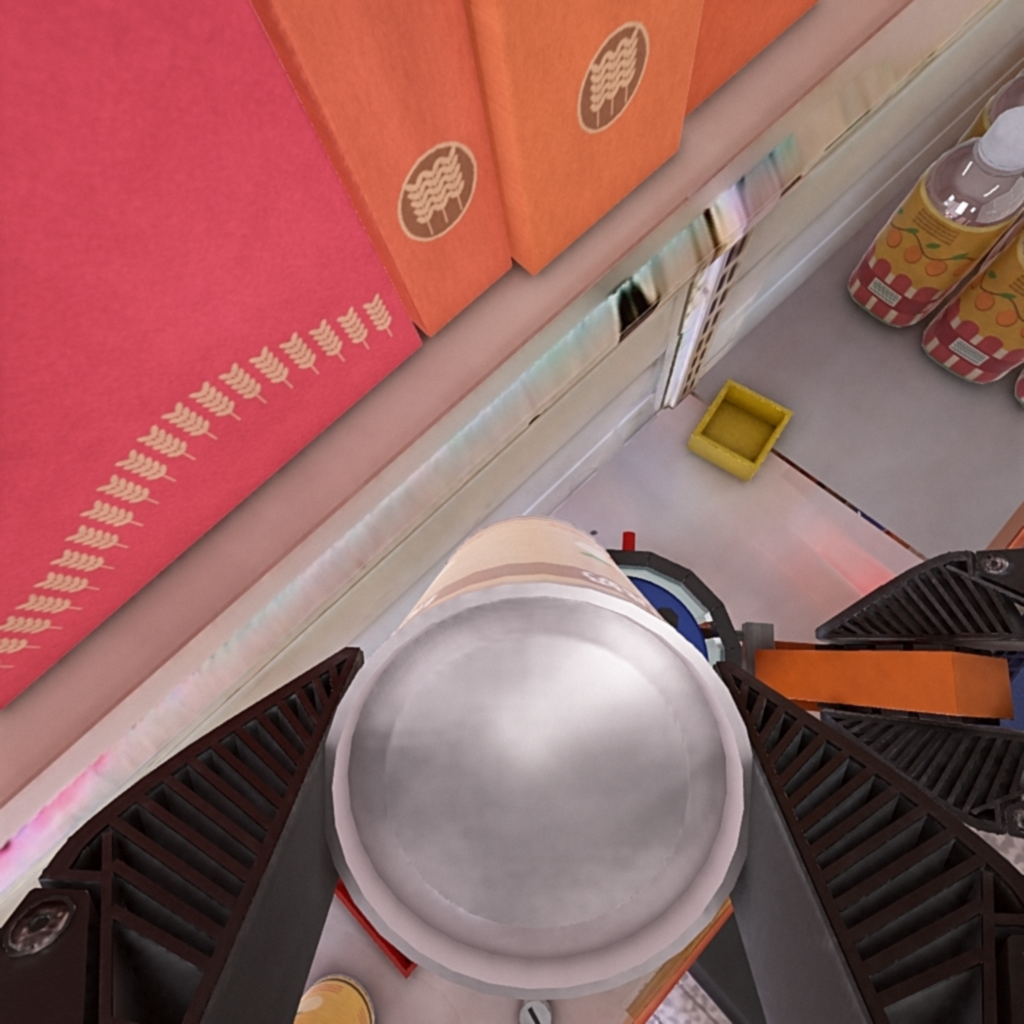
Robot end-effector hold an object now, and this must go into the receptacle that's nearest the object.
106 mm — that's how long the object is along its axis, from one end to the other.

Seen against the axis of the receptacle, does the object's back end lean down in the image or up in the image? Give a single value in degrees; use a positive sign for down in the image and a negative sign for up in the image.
20
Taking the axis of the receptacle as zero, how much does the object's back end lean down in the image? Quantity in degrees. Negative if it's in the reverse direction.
20
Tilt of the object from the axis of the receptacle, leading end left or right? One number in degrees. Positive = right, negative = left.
-5
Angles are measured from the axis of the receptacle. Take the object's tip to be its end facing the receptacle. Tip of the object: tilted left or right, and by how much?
Left by 5°
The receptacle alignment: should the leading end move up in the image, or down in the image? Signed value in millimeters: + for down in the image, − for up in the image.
15
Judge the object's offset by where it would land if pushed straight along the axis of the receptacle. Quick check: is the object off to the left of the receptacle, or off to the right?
It's off to the left.
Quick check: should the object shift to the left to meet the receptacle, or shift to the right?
It should shift to the right.
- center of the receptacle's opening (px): (624, 661)
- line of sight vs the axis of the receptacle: 3°
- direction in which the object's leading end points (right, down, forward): [0.02, -0.09, 1.00]
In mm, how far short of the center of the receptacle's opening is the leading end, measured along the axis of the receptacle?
Unclear from nearly end-on: probably 13 to 36 mm. A look from the side would help.
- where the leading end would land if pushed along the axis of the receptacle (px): (536, 617)
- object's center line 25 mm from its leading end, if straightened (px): (521, 601)
